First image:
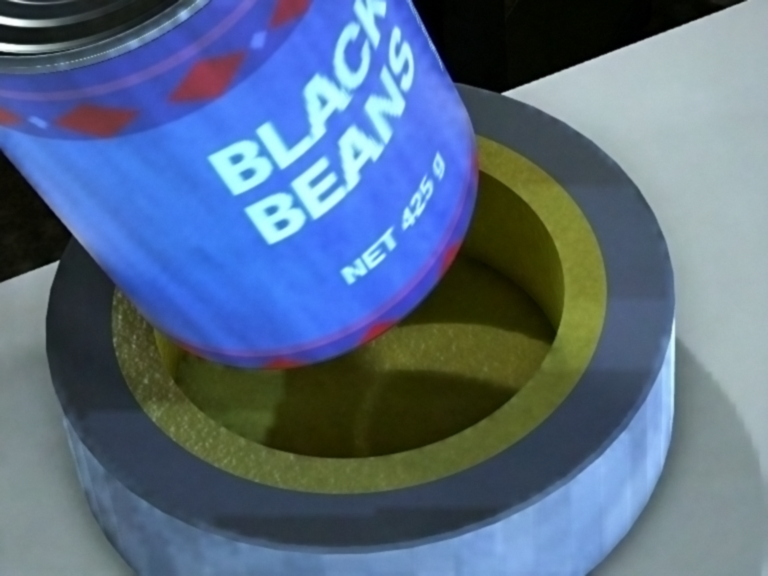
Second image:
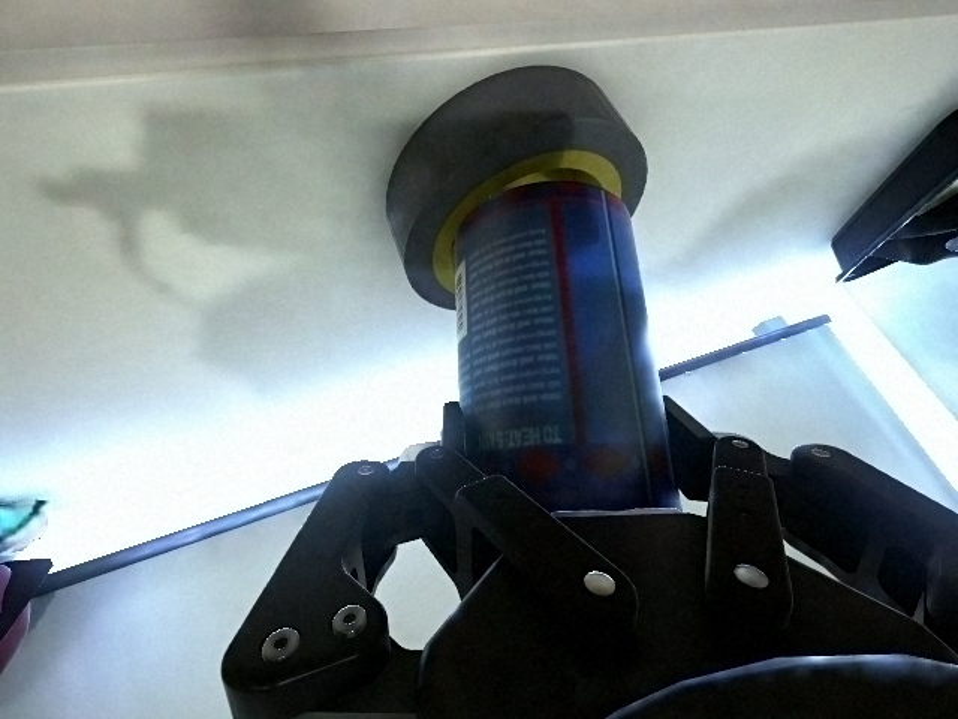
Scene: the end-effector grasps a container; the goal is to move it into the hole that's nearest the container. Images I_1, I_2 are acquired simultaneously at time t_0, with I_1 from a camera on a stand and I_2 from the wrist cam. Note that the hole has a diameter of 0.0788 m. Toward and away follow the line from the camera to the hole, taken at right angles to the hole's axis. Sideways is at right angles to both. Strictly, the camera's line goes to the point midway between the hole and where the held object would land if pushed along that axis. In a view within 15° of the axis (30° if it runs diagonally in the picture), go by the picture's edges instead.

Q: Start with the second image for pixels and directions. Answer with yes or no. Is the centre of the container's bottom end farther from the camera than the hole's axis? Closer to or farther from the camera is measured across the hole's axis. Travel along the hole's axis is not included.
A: no

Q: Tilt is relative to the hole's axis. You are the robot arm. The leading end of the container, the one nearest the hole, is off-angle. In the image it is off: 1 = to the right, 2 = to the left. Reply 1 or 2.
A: 1

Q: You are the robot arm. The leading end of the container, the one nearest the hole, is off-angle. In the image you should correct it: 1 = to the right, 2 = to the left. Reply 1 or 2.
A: 2

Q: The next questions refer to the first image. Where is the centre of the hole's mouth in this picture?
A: (357, 294)

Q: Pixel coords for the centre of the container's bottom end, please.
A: (293, 195)

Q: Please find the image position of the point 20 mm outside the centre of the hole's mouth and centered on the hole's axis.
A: (348, 223)

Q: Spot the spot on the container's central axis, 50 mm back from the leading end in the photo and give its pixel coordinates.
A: (206, 64)

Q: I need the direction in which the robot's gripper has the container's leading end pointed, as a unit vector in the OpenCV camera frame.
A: [0.27, 0.42, 0.86]

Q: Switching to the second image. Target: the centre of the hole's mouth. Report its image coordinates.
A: (527, 238)

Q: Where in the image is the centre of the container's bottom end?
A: (540, 239)

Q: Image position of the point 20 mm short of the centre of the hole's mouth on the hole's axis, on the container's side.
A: (544, 271)

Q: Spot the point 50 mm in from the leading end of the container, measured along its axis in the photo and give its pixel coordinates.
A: (551, 350)

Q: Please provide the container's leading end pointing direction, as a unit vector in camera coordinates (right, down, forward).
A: [-0.04, -0.95, 0.31]

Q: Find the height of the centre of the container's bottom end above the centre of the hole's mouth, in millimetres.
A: 15 mm

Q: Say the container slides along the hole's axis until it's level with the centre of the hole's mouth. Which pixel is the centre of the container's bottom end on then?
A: (527, 214)

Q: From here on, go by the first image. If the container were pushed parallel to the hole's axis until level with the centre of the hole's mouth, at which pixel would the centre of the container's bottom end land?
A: (301, 247)

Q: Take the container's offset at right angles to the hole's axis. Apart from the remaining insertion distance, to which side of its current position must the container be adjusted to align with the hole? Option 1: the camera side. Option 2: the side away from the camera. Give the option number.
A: 1

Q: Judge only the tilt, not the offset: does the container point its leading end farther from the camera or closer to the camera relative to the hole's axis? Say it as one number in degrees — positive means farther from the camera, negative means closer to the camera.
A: 13
